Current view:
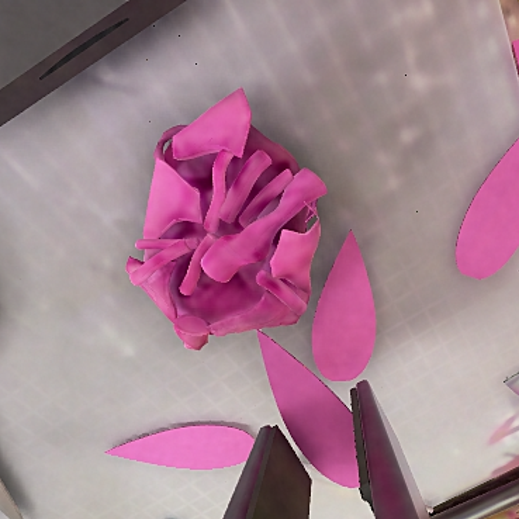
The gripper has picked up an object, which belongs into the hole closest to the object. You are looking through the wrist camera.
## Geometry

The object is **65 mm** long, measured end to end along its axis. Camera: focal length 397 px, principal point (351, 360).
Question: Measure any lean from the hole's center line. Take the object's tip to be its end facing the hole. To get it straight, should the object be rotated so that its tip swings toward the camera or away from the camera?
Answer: Away from the camera
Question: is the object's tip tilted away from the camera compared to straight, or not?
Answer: no
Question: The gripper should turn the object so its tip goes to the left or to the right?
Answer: So the tip goes to the right.
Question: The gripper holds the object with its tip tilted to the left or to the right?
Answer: The tip is tilted to the left.
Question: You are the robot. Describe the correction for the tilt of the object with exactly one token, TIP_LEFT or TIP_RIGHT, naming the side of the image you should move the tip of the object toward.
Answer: TIP_RIGHT
